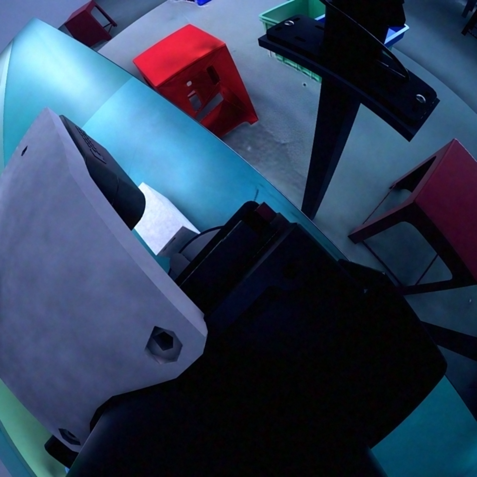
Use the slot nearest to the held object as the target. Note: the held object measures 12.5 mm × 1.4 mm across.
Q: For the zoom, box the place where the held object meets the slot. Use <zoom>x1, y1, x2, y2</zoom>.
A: <zoom>110, 180, 210, 280</zoom>
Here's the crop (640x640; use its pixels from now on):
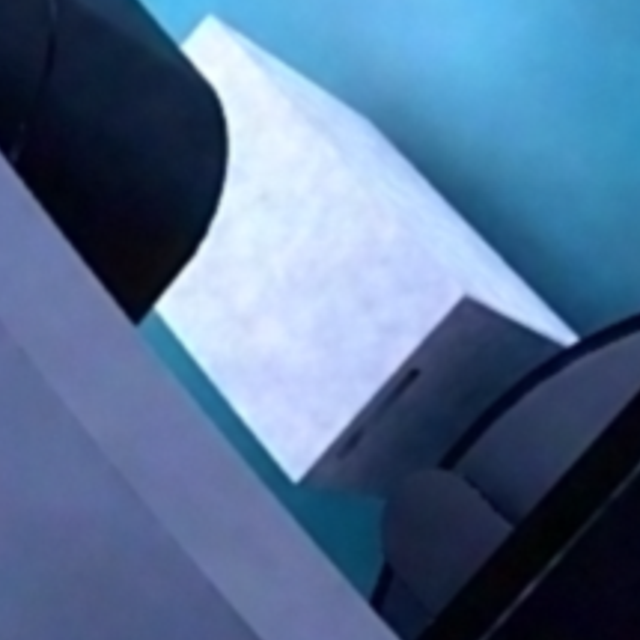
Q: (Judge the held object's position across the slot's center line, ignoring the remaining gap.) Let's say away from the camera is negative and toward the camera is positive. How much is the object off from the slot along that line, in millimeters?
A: -1.1 mm
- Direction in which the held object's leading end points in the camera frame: [-0.69, -0.64, 0.33]
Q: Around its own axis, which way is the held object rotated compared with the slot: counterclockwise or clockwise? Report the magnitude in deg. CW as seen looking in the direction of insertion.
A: 3° clockwise
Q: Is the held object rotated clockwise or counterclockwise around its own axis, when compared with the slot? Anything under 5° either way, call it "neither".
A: neither
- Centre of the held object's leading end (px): (399, 487)
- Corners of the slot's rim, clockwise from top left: (412, 367), (422, 371), (341, 461), (331, 459)
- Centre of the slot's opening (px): (376, 415)
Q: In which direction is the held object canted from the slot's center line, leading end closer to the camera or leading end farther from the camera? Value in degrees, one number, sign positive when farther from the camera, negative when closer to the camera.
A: 5
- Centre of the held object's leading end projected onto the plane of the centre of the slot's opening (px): (357, 438)
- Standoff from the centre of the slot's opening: 7.4 mm
